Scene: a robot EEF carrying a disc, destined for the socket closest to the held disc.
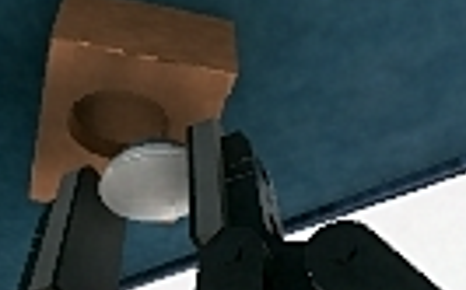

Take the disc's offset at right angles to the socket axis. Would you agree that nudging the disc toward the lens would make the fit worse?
Yes

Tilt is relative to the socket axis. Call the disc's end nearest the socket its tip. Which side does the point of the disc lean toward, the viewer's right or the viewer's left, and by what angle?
The viewer's left, 7°

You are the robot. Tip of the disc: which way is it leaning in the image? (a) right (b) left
b

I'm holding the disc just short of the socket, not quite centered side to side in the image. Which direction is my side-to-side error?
Rightward.
